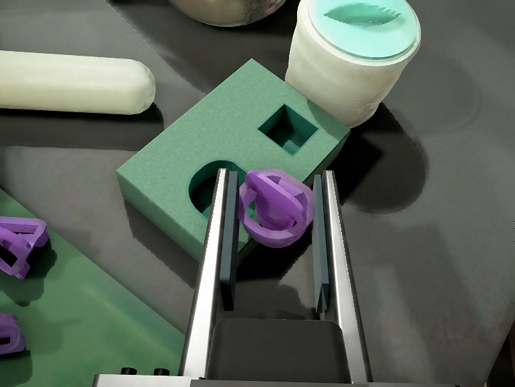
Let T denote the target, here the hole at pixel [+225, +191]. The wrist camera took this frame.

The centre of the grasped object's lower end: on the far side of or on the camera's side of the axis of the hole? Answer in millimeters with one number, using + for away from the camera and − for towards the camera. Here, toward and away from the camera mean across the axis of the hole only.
-11.4
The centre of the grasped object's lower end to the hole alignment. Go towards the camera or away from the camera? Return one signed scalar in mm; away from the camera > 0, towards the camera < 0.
11.4
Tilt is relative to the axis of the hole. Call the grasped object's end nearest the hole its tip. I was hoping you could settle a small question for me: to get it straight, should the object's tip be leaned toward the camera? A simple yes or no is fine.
No
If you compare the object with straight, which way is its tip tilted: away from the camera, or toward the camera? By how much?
Toward the camera, 2 degrees
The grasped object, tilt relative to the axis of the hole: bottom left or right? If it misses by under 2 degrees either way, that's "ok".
right
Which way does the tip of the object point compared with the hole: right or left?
Right
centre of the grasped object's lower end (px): (274, 217)
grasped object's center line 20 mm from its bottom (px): (275, 189)
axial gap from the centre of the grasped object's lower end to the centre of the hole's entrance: 11.8 mm
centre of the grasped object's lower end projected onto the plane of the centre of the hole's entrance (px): (270, 229)
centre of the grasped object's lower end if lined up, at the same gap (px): (227, 177)
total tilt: 9 degrees
